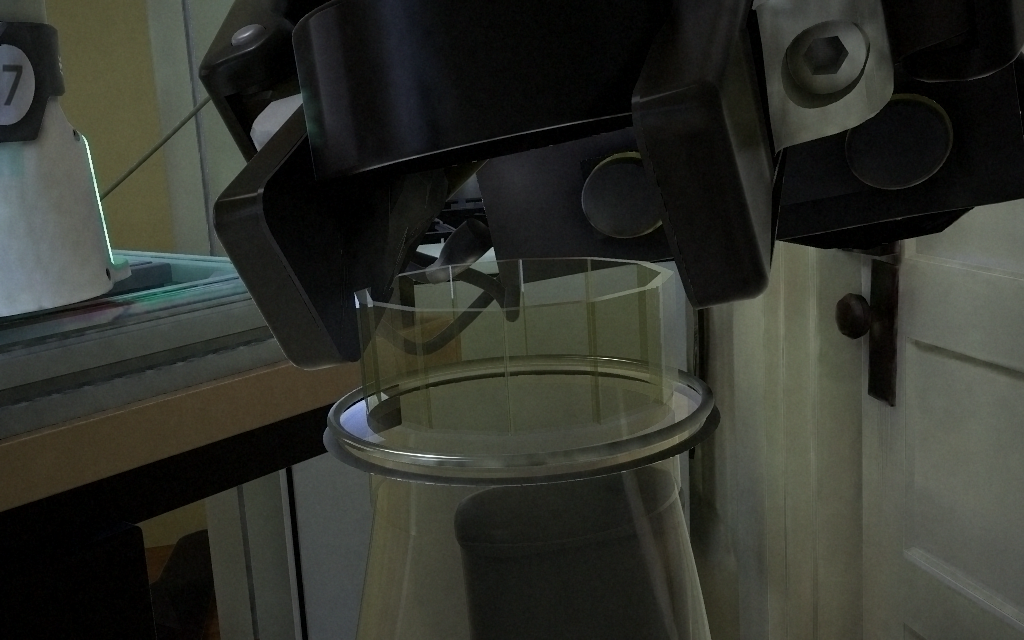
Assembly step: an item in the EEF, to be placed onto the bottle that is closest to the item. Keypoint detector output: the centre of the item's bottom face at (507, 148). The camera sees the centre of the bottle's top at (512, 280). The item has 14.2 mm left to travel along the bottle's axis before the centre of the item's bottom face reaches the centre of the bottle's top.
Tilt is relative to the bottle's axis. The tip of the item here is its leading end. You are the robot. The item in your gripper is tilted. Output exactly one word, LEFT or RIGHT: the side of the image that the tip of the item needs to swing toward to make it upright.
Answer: LEFT

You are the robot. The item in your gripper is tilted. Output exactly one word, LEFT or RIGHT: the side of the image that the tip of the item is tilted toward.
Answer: RIGHT

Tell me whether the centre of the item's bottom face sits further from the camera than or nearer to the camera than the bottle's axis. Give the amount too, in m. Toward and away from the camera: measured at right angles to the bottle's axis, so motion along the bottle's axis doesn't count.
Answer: Nearer, 0.0002 m

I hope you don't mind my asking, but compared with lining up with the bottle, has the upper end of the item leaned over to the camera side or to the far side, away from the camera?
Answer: Far side

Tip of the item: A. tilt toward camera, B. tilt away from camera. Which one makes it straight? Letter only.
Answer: B
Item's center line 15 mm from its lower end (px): (477, 6)
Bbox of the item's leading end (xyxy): [318, 104, 698, 188]
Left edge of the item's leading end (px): (320, 188)
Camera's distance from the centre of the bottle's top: 11.9 cm
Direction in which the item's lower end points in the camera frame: [0.21, 0.97, 0.11]
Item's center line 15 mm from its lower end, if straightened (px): (498, 2)
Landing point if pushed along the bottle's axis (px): (515, 280)
